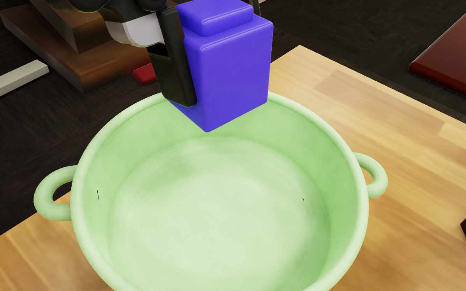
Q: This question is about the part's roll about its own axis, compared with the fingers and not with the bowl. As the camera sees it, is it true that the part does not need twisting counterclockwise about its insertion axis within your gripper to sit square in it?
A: No
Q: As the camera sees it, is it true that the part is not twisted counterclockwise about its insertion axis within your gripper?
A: Yes
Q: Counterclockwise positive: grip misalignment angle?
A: -3°
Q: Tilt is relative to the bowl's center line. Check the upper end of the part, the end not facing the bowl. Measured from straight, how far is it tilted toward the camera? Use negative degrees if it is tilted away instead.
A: -3°
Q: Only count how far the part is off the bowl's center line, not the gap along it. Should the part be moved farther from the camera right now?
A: No
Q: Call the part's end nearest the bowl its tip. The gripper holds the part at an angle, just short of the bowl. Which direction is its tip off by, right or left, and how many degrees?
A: Right, 4 degrees
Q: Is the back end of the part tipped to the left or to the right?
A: left
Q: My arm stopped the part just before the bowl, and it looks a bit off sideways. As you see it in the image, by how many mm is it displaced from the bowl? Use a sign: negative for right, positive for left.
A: +6.3 mm
